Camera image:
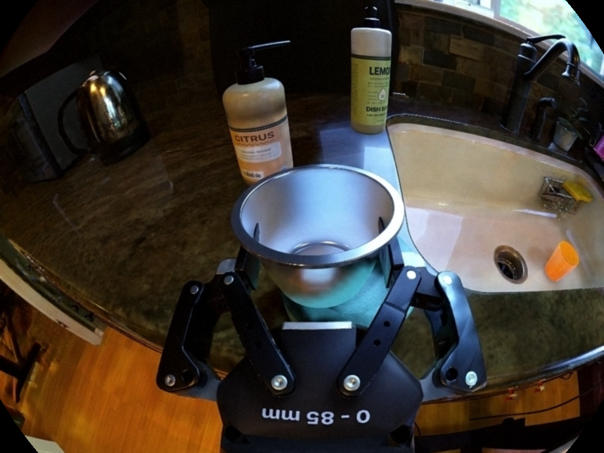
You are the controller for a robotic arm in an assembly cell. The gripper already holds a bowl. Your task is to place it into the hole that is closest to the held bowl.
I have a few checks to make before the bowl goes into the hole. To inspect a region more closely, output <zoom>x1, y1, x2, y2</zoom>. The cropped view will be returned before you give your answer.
<zoom>190, 140, 480, 430</zoom>
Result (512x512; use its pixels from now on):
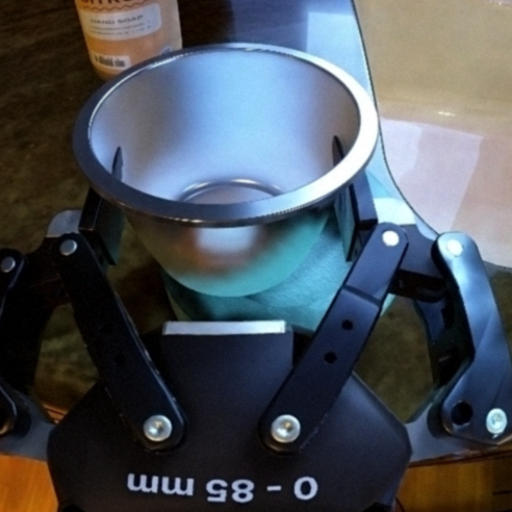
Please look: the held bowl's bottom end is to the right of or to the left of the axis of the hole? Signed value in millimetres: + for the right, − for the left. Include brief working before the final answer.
Leading end at (231, 233), hole at (283, 229)
Gap along the axis ≈ 6.6 mm
Pushed straight in, it lands at (232, 242)
Its miss has a component of 50.8 px to the left
Scale that way ≈ 2.49 px/mm
Offset = 50.8 / 2.49 = 20.4 mm
So: -20.4
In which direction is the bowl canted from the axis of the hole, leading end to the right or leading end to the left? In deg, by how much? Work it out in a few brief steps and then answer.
Leading end at (231, 233)
50 mm back along its center line: (224, 127)
If it were straight, that would be at (229, 143)
The difference has a component of 7.0 px to the left
At about 3.34 px/mm, that's 7.0 / 3.34 = 2.1 mm
Its upper end leans asin(2.1 / 50) = 2° that way, so its leading end points to the right
So: 2° right
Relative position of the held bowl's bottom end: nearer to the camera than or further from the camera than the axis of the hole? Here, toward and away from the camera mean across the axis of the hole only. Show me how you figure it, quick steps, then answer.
Leading end at (231, 233), hole at (283, 229)
Gap along the axis ≈ 6.6 mm
Pushed straight in, it lands at (232, 242)
Its miss has a component of 16.3 px nearer to the camera
Scale that way ≈ 2.12 px/mm
Offset = 16.3 / 2.12 = 7.7 mm
So: Nearer
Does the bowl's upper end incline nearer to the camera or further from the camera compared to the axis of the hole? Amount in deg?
8° further
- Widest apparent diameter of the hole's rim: 164 px
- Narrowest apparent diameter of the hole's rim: 139 px
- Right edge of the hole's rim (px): (364, 233)
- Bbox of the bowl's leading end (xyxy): [156, 182, 307, 298]
